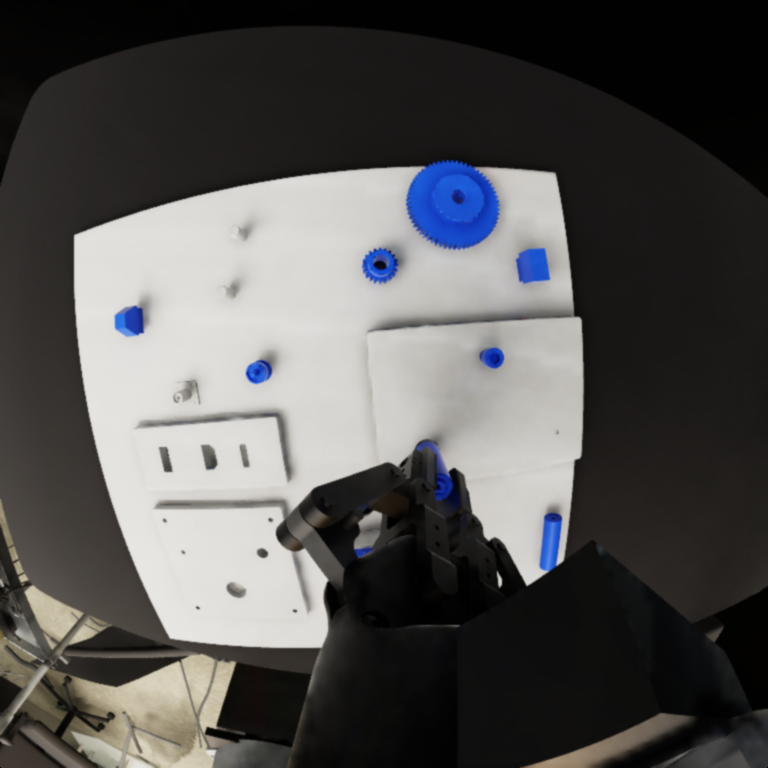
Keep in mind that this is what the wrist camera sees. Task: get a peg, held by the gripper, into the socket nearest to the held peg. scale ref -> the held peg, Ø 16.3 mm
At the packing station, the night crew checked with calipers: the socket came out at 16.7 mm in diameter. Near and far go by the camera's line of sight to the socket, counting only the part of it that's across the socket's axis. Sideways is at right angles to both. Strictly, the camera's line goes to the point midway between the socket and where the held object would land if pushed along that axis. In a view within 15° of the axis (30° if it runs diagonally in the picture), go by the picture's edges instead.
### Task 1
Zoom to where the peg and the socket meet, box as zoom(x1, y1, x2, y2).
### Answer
zoom(390, 420, 490, 520)
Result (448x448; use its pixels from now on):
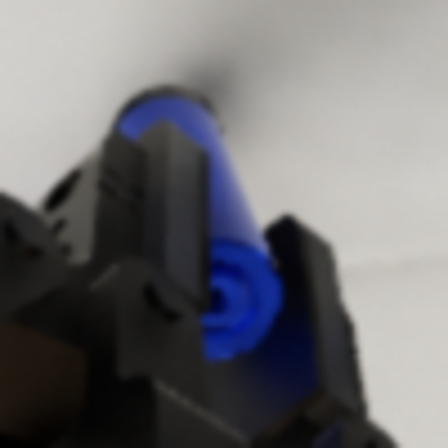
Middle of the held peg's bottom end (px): (166, 148)
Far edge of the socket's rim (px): (190, 187)
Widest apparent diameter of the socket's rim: 114 px
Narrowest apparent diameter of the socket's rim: 104 px
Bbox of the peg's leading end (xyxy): [110, 96, 221, 199]
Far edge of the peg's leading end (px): (189, 192)
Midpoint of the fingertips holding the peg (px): (194, 256)
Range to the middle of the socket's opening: 24.7 cm
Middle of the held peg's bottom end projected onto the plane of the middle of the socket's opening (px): (163, 143)
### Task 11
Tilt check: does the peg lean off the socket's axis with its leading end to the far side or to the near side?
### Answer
Near side
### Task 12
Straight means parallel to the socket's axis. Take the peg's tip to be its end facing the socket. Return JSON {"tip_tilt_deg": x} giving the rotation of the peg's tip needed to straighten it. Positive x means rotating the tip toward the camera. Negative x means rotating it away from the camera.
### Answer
{"tip_tilt_deg": -2}
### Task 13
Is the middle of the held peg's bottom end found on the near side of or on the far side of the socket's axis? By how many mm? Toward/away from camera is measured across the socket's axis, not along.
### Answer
0.2 mm to the far side
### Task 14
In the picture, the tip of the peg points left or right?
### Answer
right
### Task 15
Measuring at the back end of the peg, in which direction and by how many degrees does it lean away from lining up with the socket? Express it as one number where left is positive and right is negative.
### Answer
+4°
